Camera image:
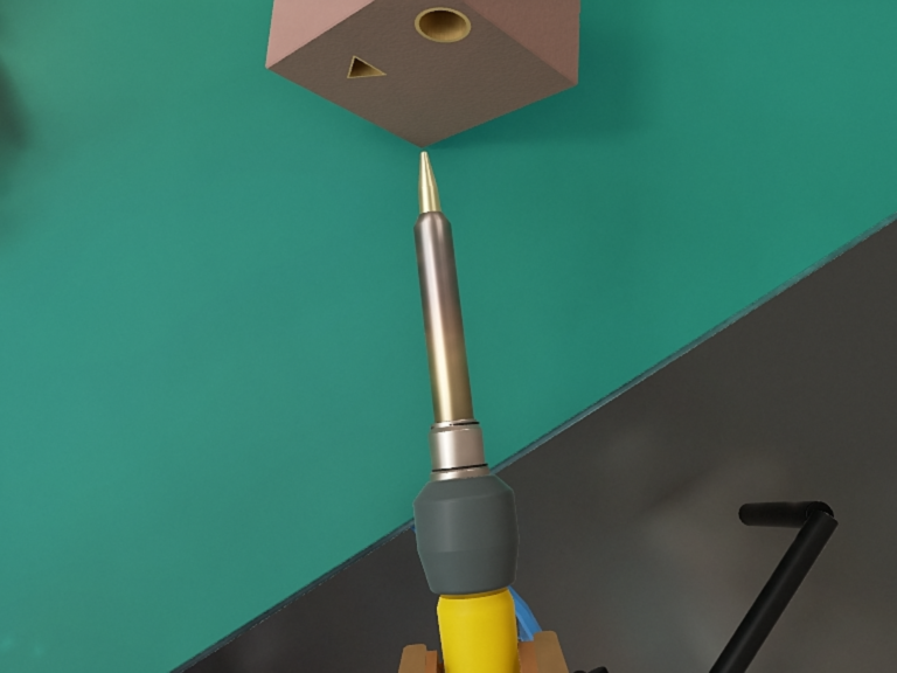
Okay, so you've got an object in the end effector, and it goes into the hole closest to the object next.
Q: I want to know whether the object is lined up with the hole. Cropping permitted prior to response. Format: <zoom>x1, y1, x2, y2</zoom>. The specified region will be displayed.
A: <zoom>260, 0, 610, 350</zoom>
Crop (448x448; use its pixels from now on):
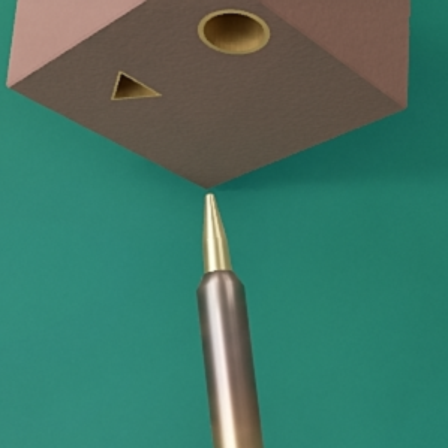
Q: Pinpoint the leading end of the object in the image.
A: [209, 193]
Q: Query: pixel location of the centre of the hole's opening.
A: [233, 32]
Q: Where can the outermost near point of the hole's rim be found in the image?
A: [235, 13]
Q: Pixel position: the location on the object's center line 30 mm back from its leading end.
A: [229, 373]
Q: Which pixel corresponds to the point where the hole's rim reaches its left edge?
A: [203, 29]
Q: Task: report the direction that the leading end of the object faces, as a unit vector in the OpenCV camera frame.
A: [-0.11, -0.98, 0.15]
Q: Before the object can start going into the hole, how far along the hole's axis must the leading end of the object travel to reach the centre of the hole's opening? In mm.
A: 34.7 mm
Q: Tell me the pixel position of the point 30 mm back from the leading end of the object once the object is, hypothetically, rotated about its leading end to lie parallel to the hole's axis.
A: [195, 371]
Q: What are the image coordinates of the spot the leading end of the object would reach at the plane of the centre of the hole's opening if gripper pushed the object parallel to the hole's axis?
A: [223, 5]
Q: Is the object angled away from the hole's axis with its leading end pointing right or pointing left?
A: left
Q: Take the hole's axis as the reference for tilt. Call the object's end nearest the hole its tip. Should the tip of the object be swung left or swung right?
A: It should be swung right.
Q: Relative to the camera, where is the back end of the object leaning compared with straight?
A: Away from the camera
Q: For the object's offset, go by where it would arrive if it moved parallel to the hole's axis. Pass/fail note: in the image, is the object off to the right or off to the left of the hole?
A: Off to the left
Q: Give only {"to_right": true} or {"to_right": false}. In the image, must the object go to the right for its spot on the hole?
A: {"to_right": true}
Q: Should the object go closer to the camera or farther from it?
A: Farther
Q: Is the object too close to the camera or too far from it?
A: Too close
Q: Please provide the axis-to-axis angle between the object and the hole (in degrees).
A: 11°
